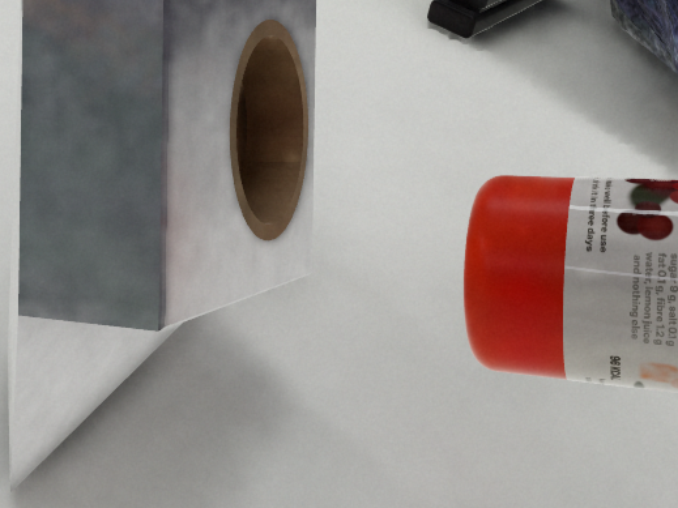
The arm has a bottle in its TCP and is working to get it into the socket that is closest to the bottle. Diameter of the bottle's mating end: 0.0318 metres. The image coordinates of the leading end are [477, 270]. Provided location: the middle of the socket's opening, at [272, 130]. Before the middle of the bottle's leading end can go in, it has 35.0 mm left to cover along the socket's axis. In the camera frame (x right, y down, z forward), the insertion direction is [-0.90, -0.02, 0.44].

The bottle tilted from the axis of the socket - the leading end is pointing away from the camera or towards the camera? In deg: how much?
0°

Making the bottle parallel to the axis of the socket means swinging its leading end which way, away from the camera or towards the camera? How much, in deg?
0°

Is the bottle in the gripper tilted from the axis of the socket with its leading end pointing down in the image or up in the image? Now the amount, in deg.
0°

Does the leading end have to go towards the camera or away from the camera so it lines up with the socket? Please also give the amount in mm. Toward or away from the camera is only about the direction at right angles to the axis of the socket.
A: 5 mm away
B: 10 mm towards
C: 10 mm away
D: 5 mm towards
D

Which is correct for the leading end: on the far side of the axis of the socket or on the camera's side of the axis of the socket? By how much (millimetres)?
5 mm to the far side

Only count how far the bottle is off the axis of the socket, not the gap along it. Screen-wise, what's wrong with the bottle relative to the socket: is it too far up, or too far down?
It's too far down on the screen.

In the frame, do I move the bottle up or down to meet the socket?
up
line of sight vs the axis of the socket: 69°
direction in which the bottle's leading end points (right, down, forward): [-0.90, -0.02, 0.44]
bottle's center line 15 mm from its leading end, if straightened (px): [574, 277]
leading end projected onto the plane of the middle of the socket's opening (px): [277, 256]
